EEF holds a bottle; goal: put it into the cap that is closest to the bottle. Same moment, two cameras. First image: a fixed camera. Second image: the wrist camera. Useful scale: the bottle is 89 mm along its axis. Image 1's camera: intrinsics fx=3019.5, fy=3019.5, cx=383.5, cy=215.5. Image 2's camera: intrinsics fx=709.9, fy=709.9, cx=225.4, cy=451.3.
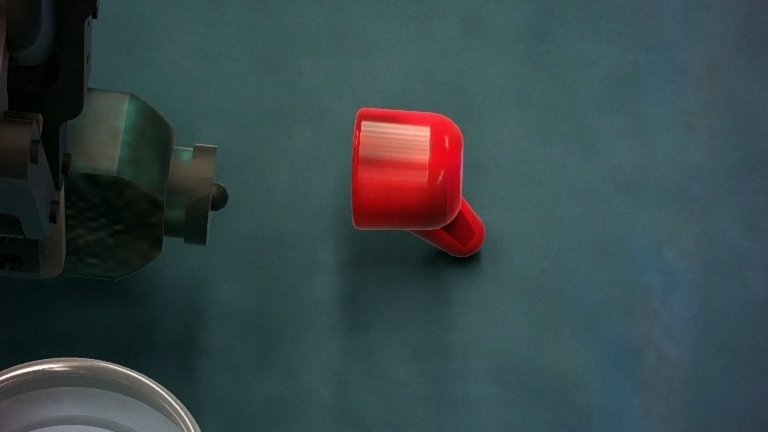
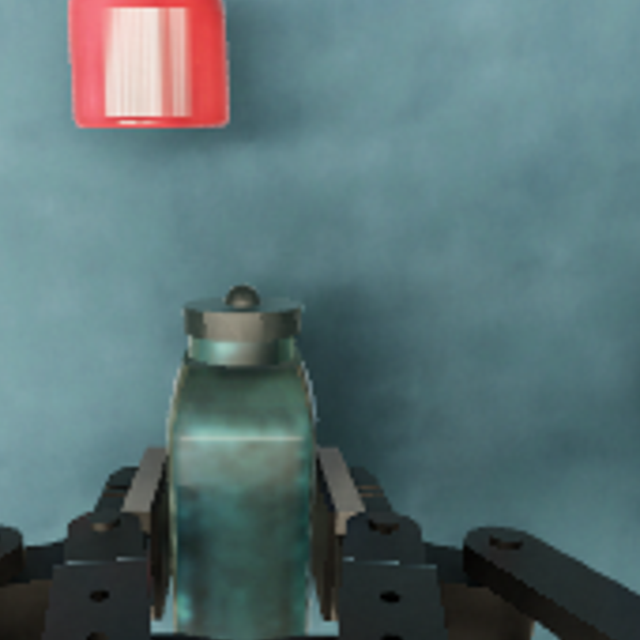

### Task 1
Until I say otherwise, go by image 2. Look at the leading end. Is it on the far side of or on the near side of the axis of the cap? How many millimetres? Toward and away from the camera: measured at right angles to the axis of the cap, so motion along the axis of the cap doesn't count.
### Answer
near side, 8.7 mm
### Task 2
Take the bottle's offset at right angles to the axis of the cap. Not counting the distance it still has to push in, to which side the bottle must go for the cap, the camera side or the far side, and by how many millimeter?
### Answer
To the far side, 8.7 mm.
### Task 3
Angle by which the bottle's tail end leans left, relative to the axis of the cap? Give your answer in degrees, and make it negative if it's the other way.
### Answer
1
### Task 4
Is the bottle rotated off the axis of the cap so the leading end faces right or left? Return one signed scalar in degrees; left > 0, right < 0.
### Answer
-1
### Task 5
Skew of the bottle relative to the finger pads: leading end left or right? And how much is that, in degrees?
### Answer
0°
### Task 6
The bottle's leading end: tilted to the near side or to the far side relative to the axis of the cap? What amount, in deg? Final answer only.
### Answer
far side, 6°
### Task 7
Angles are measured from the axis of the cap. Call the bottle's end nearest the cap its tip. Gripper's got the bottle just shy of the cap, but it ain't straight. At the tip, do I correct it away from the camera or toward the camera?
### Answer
Toward
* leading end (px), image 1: [228, 198]
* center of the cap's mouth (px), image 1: [355, 168]
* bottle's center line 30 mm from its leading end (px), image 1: [98, 184]
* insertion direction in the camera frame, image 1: [1.00, 0.04, -0.06]
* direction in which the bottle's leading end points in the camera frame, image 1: [0.99, 0.11, 0.01]
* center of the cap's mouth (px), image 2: [153, 126]
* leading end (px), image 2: [242, 283]
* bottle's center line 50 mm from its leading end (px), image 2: [241, 519]
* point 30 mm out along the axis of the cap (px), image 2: [161, 287]
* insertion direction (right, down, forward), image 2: [-0.01, -0.90, -0.43]
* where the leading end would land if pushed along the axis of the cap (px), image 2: [242, 125]
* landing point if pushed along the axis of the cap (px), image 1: [349, 203]
